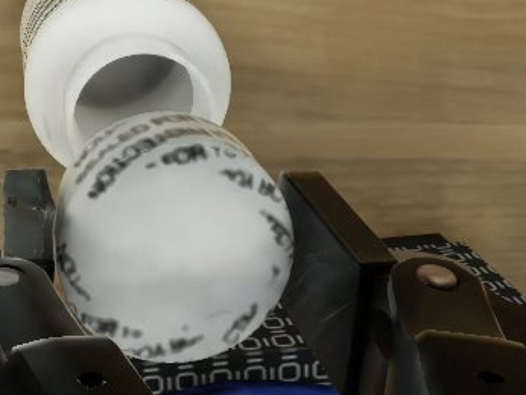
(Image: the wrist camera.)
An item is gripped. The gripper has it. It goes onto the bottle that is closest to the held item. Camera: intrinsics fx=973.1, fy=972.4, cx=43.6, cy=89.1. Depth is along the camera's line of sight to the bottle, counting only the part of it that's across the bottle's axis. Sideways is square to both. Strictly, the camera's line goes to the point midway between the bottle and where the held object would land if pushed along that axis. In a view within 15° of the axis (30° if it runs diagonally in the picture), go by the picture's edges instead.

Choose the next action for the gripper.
Move the item 3.1 mm to the right and 6.4 mm toward the viewer. Then slide it straight on.
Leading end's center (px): (161, 213)
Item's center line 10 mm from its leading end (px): (171, 236)
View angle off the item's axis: 25°
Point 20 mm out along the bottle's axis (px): (156, 156)
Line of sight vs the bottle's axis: 20°
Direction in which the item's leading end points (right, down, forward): [-0.06, -0.27, 0.96]
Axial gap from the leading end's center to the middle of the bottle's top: 29.5 mm
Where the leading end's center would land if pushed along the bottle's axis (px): (138, 153)
